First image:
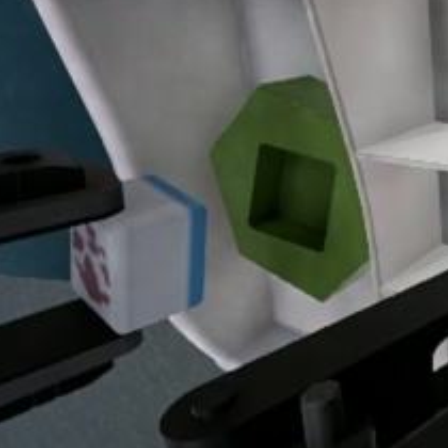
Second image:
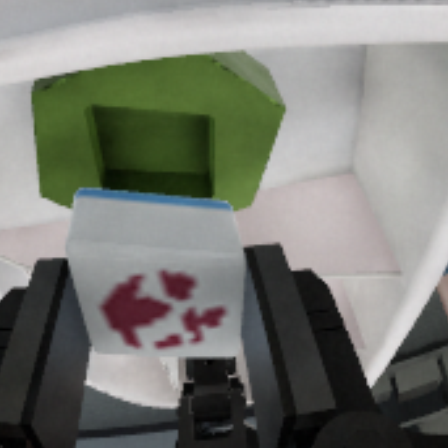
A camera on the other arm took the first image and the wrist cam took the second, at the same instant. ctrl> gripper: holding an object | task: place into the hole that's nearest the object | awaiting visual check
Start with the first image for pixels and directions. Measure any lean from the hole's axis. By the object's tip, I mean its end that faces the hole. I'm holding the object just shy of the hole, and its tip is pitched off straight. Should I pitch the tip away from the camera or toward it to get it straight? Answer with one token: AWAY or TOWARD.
AWAY
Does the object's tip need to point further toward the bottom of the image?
No
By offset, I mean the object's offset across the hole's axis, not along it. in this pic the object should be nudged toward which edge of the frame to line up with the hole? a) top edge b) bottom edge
b
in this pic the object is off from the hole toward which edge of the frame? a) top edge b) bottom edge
a
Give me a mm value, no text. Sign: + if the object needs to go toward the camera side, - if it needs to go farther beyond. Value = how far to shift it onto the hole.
3
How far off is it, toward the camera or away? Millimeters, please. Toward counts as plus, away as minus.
-3 mm
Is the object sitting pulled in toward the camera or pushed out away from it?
Pushed out away from the camera, 3 mm.
